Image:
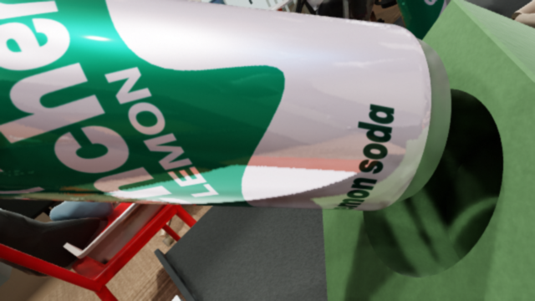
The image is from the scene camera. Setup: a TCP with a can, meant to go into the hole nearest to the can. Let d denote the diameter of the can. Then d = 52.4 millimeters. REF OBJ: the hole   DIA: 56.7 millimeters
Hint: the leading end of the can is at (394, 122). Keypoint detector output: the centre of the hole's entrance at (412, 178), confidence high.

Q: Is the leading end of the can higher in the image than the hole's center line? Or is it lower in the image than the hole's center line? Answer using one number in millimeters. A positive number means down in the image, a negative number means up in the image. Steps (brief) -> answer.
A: Leading end at (394, 122), hole at (412, 178)
Gap along the axis ≈ 11.2 mm
Pushed straight in, it lands at (427, 132)
Its miss has a component of 48.8 px up in the image
Scale that way ≈ 3.29 px/mm
Offset = 48.8 / 3.29 = 14.8 mm
=> -14.8
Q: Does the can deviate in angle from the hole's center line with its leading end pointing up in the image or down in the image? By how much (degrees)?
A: Up, 12°
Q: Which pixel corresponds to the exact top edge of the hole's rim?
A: (444, 88)
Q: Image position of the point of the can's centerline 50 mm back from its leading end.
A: (226, 110)
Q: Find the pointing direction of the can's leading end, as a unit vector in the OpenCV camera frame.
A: [0.99, 0.06, 0.12]
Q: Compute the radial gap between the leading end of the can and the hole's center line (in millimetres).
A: 14.8 mm
